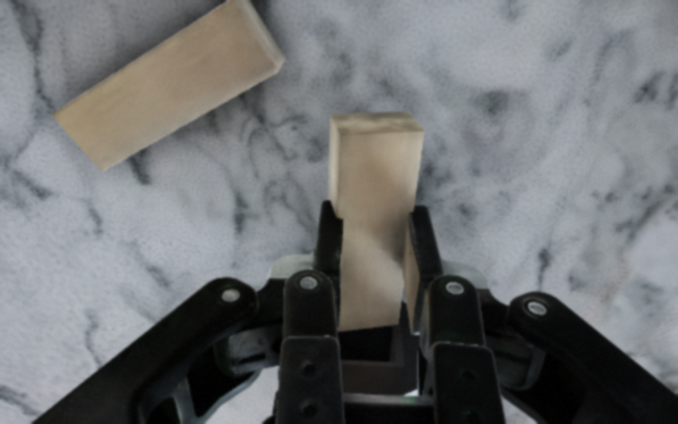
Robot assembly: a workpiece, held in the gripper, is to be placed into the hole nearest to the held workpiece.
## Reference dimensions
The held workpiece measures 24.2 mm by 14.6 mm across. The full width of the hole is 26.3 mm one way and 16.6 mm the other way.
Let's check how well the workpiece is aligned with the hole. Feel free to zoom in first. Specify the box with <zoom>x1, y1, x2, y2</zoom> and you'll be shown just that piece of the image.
<zoom>190, 4, 610, 424</zoom>
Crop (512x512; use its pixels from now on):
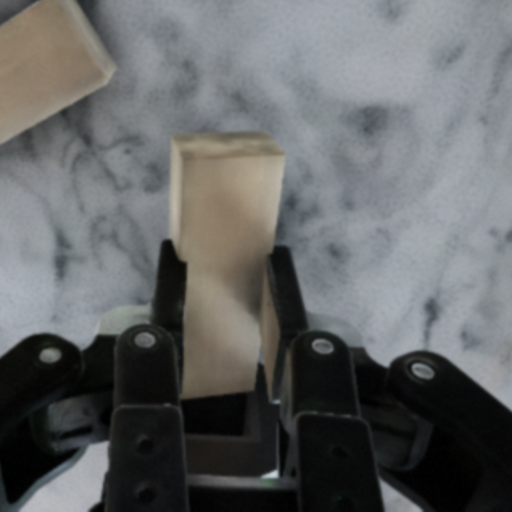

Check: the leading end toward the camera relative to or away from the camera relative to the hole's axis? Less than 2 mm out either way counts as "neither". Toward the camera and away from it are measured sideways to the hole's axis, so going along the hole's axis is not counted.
away

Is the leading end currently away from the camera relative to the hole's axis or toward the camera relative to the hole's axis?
away

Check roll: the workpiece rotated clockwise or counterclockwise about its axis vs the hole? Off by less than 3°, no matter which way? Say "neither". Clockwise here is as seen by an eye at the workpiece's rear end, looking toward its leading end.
counterclockwise

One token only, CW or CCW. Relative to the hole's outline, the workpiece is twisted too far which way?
CCW

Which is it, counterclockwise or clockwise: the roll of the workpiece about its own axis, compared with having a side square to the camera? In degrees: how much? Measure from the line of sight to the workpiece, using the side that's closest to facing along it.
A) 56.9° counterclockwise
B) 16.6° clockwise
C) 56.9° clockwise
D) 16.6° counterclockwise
D

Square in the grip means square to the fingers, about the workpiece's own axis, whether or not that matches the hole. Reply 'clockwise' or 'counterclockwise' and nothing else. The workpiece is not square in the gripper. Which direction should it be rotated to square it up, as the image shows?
clockwise

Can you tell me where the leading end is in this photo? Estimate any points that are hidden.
(208, 378)

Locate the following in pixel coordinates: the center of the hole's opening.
(203, 412)

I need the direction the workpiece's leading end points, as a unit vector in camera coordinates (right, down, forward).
[-0.03, 0.84, 0.54]

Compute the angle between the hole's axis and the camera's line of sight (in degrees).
43.6°

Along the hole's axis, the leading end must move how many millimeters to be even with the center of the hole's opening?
2.9 mm

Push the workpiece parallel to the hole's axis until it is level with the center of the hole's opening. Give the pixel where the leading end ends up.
(208, 385)

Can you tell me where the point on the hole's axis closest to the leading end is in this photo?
(204, 404)
